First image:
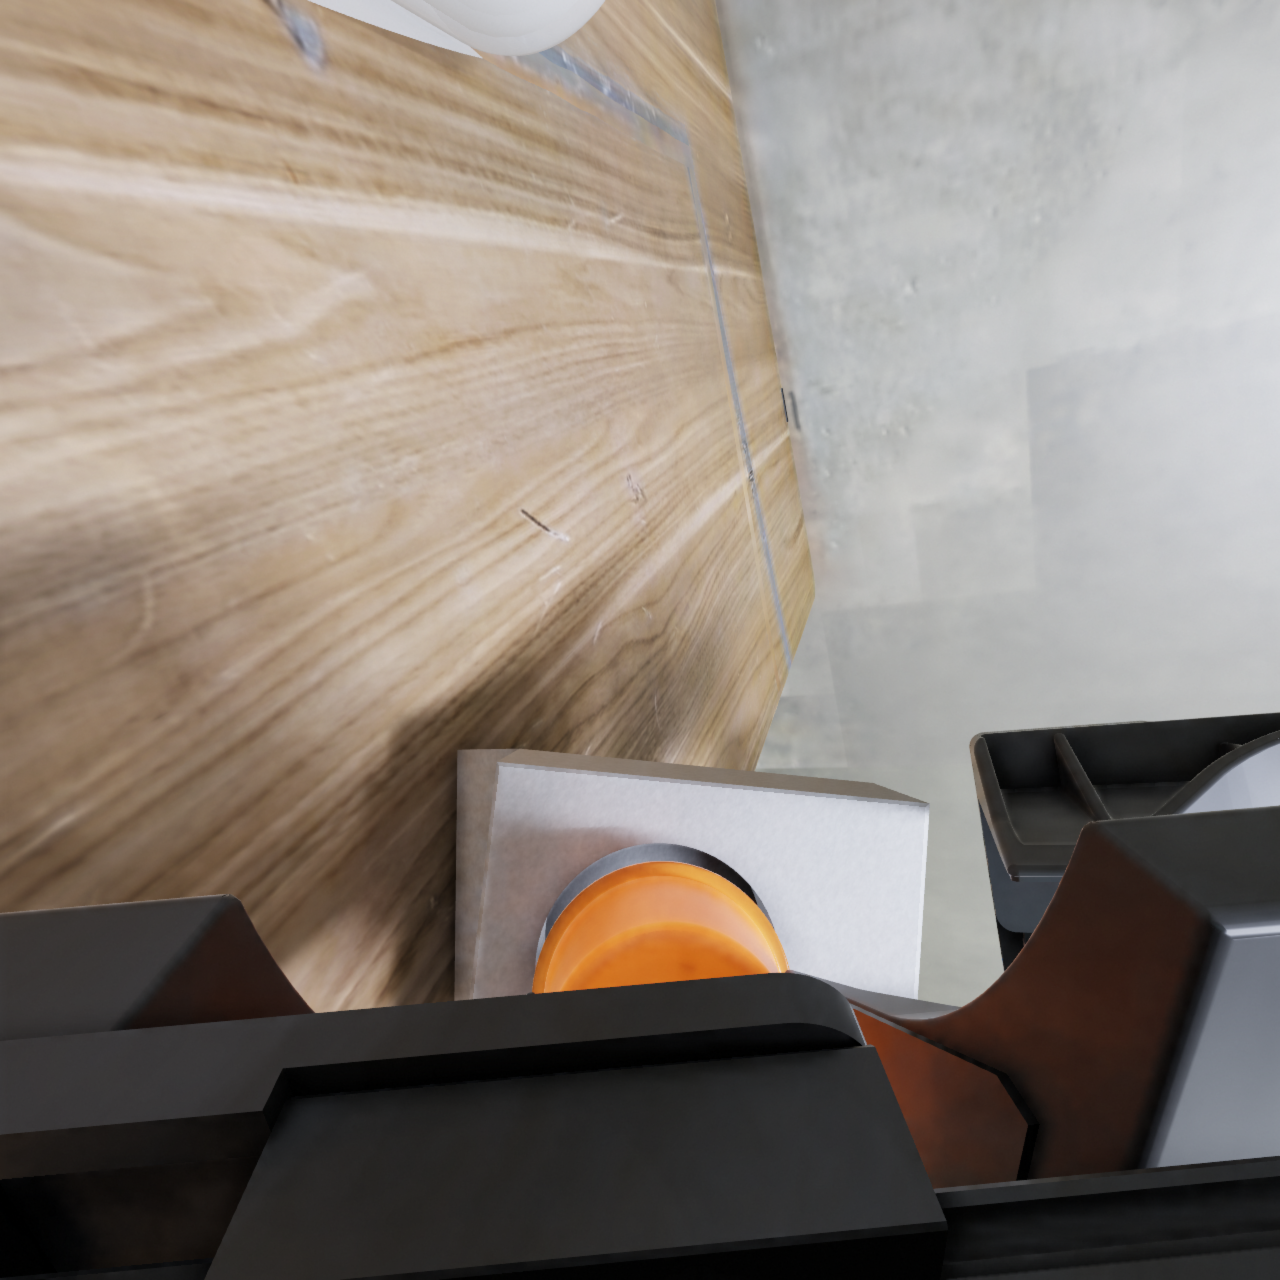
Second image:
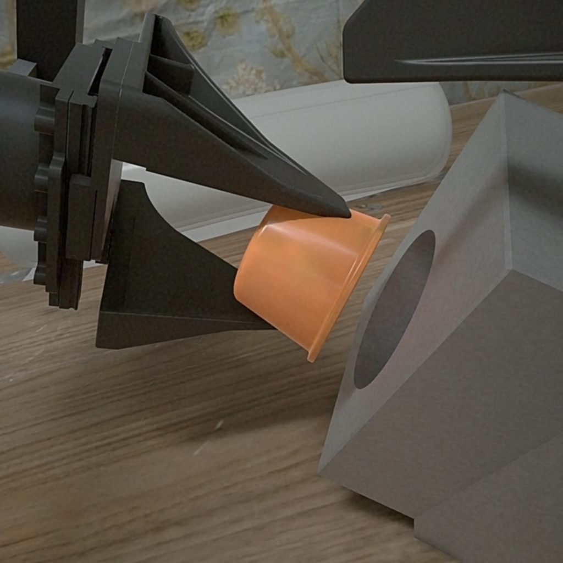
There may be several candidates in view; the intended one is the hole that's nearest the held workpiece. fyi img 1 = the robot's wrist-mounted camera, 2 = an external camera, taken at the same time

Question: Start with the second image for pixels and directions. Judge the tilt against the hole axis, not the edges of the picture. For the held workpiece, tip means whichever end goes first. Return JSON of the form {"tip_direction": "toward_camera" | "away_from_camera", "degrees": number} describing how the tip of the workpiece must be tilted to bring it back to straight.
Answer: {"tip_direction": "away_from_camera", "degrees": 6}
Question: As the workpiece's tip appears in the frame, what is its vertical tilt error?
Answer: Tip tilted down
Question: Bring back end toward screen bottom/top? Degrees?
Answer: Toward screen bottom, 4°
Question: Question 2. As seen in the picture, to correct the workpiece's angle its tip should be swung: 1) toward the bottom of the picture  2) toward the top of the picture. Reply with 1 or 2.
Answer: 2
